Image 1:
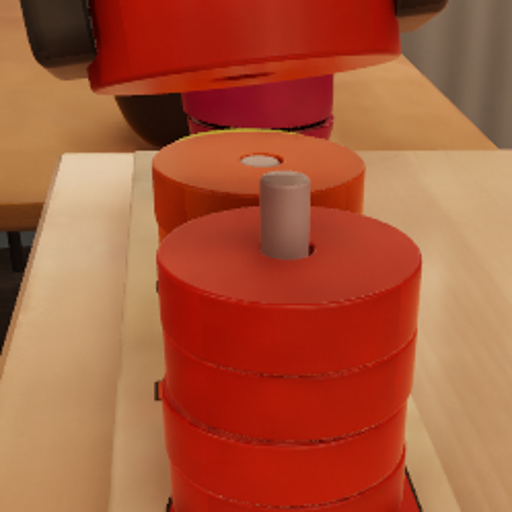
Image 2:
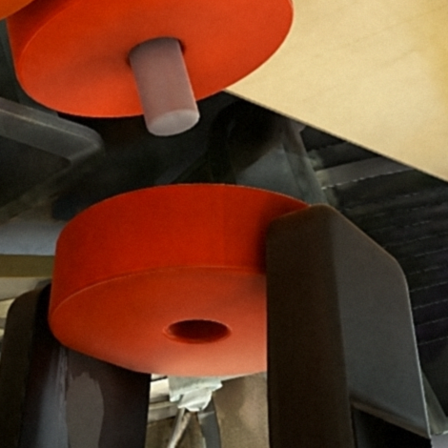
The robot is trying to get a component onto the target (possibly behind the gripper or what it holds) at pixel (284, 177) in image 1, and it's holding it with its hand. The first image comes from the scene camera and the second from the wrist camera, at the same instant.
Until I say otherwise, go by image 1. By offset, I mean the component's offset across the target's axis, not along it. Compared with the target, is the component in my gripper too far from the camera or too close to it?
It's too close to the camera.

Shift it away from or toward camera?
Away

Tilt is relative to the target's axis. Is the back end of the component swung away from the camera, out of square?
Yes

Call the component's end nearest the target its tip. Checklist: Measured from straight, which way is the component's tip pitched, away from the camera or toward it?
The tip is pitched 16° toward the camera.

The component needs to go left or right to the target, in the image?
Right

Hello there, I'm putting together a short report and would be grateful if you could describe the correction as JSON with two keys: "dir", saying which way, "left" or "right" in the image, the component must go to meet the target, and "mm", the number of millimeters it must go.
{"dir": "right", "mm": 4.5}

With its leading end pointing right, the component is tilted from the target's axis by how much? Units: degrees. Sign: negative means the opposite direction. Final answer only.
8
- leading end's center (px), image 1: [248, 76]
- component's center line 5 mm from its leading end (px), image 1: [242, 32]
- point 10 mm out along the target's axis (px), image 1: [284, 100]
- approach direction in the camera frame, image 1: [-0.04, 0.86, 0.52]
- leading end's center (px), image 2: [202, 252]
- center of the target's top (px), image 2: [173, 125]
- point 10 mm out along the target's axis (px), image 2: [193, 197]
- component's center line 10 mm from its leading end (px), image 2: [201, 328]
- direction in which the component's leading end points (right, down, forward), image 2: [-0.01, -0.82, 0.58]
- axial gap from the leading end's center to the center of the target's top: 14.6 mm
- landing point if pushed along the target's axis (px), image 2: [175, 150]
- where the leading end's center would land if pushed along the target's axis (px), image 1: [250, 194]
